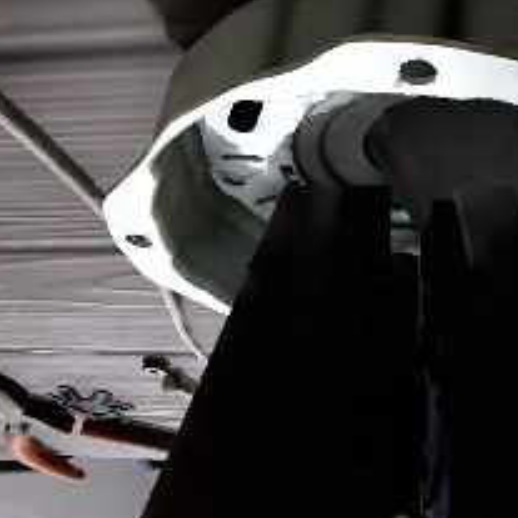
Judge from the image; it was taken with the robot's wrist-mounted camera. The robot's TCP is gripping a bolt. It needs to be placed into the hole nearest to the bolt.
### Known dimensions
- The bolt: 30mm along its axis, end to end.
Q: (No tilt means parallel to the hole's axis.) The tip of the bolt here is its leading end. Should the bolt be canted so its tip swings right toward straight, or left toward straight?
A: Right
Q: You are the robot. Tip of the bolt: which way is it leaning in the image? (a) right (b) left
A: b
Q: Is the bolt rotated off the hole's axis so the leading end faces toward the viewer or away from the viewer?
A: away
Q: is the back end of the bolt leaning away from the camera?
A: no
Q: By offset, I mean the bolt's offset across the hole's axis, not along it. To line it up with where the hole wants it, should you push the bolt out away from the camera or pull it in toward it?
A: Push out
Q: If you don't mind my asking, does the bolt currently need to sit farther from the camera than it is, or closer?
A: farther
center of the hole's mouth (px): [418, 72]
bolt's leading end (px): [399, 259]
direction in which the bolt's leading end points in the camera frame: [0.02, -0.87, 0.49]
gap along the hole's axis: 26 mm
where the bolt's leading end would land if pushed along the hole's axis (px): [417, 61]
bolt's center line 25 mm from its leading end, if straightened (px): [377, 498]
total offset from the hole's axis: 2 mm
